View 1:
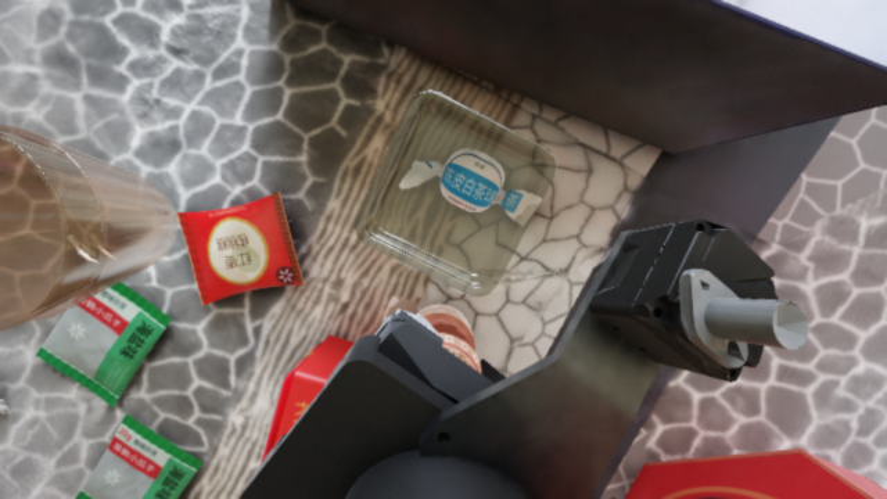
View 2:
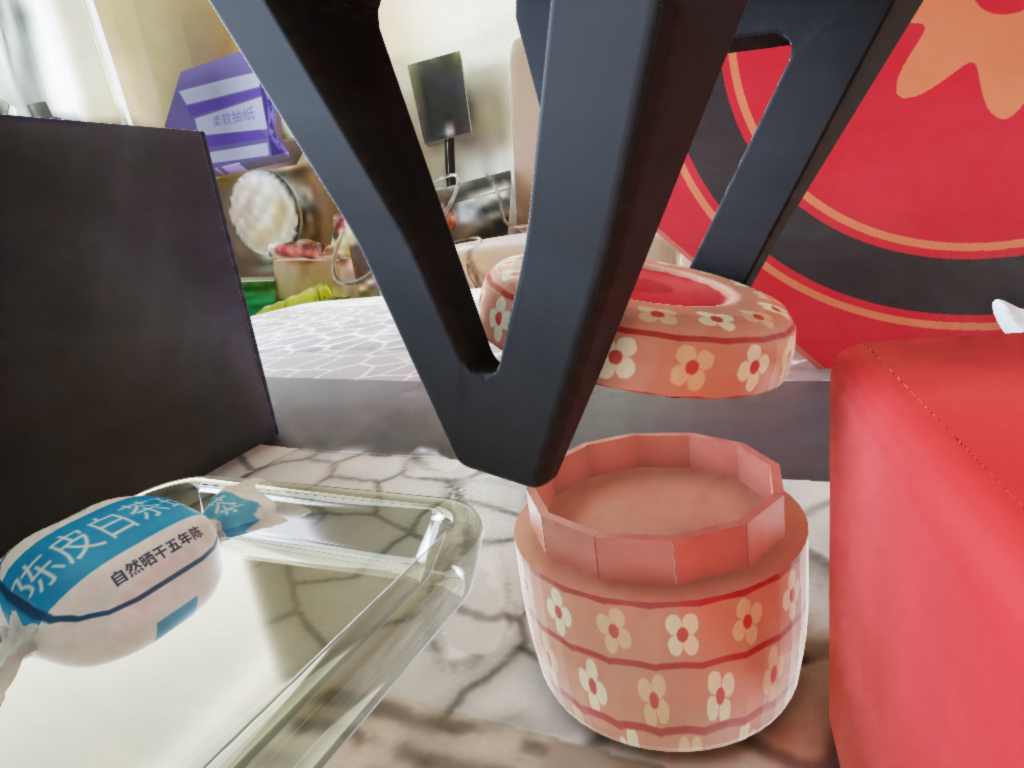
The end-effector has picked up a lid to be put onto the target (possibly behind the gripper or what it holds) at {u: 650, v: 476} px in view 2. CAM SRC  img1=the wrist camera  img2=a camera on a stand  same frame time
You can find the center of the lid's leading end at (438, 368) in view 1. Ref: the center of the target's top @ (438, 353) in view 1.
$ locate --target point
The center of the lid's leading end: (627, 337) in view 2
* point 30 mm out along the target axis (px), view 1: (437, 377)
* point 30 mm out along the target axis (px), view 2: (634, 287)
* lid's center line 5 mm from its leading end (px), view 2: (633, 304)
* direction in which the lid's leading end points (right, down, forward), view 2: [-0.12, 0.92, 0.37]
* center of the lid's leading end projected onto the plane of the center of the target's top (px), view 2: (639, 475)
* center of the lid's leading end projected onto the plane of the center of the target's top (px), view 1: (439, 350)
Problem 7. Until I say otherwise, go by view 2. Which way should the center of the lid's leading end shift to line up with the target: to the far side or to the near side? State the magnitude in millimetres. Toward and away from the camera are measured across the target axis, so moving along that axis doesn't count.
near side, 0.3 mm
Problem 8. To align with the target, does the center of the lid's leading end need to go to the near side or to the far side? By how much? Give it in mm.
near side, 0.3 mm
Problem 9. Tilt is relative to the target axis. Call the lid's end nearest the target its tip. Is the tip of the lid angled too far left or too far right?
Too far left
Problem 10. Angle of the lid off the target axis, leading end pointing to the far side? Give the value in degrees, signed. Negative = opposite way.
4
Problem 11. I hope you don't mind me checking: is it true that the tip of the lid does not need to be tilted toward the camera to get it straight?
No
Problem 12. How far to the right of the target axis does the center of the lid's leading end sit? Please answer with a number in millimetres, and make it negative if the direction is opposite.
-1.7
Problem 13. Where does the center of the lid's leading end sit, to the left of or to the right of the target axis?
left
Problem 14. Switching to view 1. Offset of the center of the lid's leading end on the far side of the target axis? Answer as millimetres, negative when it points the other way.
-1.6
